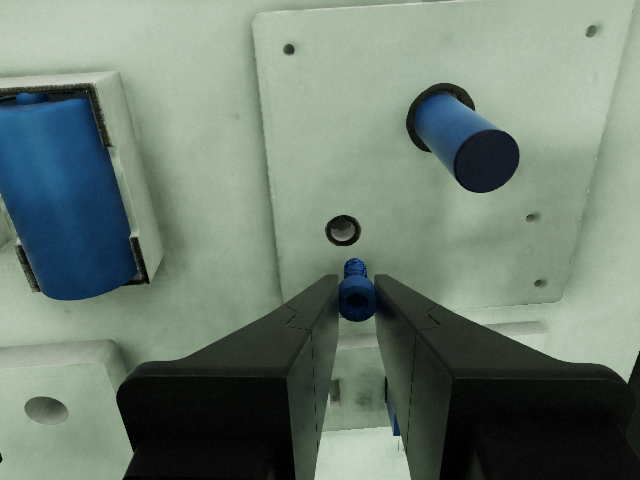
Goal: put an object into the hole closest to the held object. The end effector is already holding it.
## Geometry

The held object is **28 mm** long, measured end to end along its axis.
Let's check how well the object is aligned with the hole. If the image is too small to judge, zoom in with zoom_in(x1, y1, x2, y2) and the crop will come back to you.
zoom_in(290, 180, 440, 330)
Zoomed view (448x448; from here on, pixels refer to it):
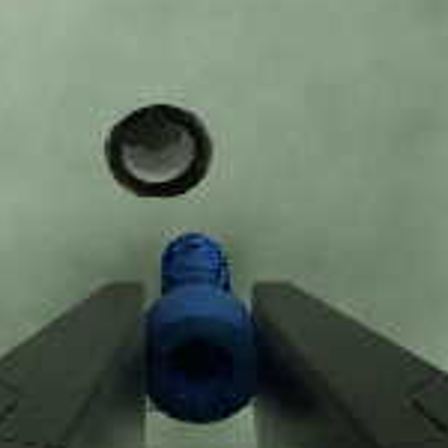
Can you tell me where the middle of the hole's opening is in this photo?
(158, 153)
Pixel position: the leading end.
(193, 264)
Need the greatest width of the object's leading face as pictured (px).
67 px
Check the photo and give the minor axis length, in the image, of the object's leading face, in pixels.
61 px
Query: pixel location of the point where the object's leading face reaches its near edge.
(187, 233)
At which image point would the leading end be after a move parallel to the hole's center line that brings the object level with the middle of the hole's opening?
(187, 234)
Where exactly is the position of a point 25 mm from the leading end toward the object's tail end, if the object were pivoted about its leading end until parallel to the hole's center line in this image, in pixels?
(222, 392)
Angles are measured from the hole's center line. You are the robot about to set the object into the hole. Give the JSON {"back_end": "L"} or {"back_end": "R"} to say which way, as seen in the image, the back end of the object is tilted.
{"back_end": "L"}
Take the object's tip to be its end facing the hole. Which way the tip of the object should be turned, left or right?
It should be turned to the left.
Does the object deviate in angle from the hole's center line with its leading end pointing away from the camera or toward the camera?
Away
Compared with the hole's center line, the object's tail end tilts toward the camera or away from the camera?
Toward
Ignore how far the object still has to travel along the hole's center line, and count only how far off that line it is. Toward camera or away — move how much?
12 mm toward the camera.
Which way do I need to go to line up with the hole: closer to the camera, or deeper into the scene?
Closer to the camera.
